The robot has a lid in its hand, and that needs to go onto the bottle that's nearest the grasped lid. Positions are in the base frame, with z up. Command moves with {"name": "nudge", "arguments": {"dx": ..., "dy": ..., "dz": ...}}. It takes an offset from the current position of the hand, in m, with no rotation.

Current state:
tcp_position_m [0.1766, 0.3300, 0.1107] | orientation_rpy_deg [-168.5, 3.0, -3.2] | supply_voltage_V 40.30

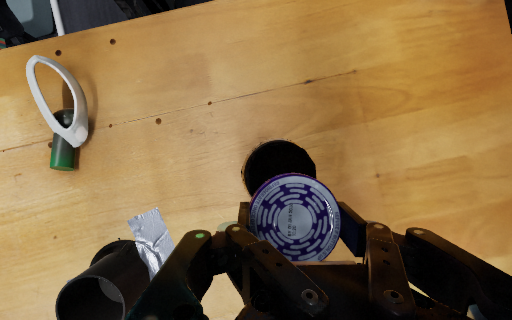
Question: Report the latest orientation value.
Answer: [-168.5, 3.0, -3.2]
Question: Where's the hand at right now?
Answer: [0.1766, 0.3300, 0.1107]
